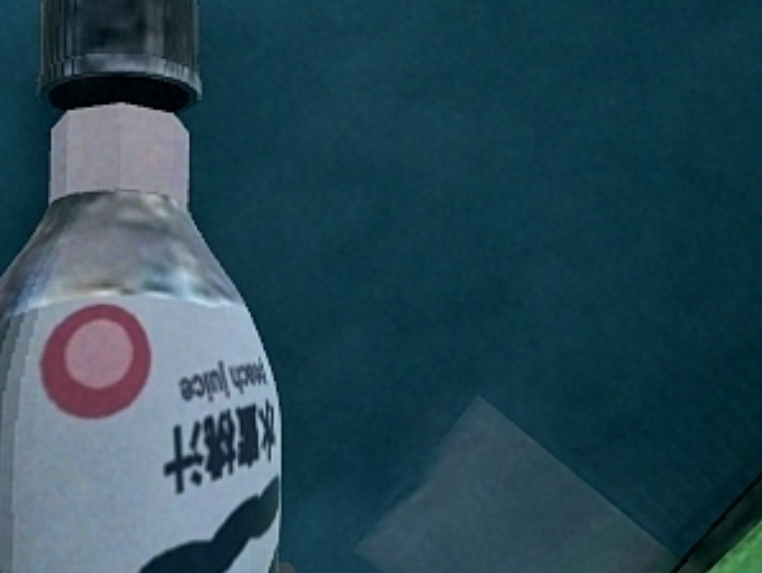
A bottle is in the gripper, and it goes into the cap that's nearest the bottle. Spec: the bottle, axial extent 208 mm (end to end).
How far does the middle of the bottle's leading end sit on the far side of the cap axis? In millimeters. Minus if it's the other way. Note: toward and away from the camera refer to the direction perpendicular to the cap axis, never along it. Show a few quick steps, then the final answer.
Leading end at (120, 131), cap at (119, 99)
Gap along the axis ≈ 7.0 mm
Pushed straight in, it lands at (120, 95)
Its miss has a component of 4.4 px closer to the camera
Scale that way ≈ 1.57 px/mm
Offset = 4.4 / 1.57 = 2.8 mm
Answer: -2.8

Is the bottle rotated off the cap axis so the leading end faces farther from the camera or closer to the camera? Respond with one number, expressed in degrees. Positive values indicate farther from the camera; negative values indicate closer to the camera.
5

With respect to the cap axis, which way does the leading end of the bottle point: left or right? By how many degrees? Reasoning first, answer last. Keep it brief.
Leading end at (120, 131)
50 mm back along its center line: (115, 376)
If it were straight, that would be at (118, 375)
The difference has a component of 3.6 px left
At about 4.78 px/mm, that's 3.6 / 4.78 = 0.8 mm
Its back end leans asin(0.8 / 50) = 1° that way, so its leading end points right
Answer: right, 1 deg
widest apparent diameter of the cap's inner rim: 142 px
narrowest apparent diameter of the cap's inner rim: 45 px
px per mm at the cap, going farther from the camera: 1.5
